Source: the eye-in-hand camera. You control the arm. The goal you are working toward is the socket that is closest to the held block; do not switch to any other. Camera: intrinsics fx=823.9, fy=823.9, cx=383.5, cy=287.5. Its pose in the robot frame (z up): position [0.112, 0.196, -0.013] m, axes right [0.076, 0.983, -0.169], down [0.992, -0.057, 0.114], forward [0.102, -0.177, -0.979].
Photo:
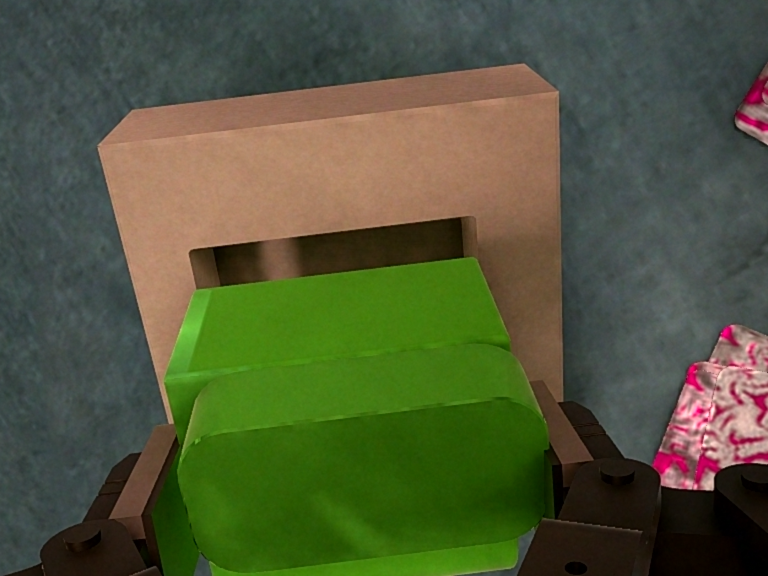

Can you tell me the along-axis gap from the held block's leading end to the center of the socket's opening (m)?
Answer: 0.0093 m
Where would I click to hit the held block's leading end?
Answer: (352, 396)
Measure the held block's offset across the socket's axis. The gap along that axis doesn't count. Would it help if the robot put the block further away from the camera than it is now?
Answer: No
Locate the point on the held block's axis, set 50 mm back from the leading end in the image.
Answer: (360, 551)
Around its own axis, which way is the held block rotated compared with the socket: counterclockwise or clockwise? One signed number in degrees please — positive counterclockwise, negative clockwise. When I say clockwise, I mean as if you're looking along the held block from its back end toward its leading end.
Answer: 0
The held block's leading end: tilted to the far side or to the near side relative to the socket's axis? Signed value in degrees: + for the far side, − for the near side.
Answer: 0
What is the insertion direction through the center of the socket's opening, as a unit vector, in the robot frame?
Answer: [-0.33, -0.20, -0.92]
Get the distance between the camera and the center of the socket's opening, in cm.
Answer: 19.7 cm
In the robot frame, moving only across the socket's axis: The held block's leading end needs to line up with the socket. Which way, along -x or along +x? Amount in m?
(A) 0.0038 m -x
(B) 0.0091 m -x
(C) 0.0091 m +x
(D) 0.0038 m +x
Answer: A
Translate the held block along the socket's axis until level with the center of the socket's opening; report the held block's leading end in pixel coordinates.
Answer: (351, 375)
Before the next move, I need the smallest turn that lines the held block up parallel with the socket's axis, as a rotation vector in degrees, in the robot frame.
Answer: [0, 0, 0]
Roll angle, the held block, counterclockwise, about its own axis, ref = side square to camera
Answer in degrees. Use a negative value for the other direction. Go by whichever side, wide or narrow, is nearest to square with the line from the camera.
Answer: 4
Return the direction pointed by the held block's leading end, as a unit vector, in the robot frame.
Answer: [-0.33, -0.20, -0.92]
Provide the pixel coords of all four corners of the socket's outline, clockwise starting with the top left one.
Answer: (187, 249), (475, 214), (490, 457), (240, 488)
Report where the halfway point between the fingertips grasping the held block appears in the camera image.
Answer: (356, 449)
